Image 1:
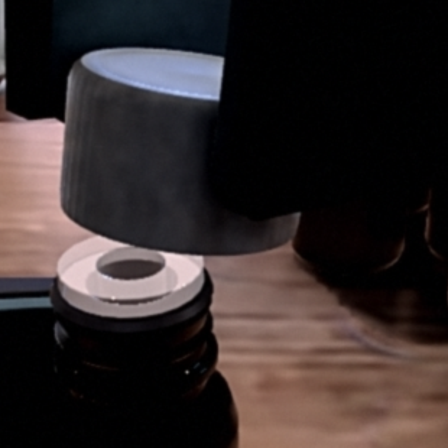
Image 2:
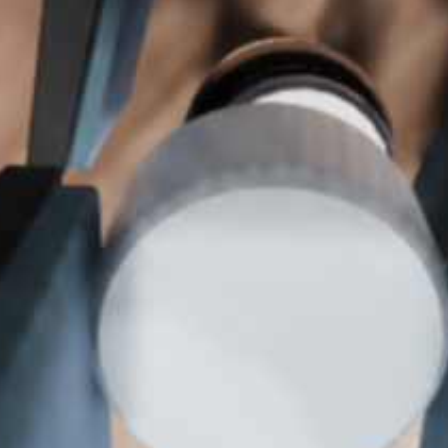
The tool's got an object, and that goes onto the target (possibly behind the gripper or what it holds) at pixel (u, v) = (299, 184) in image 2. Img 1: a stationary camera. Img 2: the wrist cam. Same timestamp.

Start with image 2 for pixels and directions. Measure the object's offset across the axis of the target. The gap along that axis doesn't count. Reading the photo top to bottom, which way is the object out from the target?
Toward the bottom
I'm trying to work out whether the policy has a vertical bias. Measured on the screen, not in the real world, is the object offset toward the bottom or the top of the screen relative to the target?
Bottom
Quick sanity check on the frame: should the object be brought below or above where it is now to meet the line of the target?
Above
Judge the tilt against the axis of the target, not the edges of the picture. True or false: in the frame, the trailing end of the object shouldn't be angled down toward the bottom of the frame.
True
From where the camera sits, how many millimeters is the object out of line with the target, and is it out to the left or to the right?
3.2 mm, to the left
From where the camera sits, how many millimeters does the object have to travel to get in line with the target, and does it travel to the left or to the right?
3.2 mm, to the right
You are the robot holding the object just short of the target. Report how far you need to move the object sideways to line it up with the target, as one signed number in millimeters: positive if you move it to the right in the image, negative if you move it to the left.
+3.2 mm
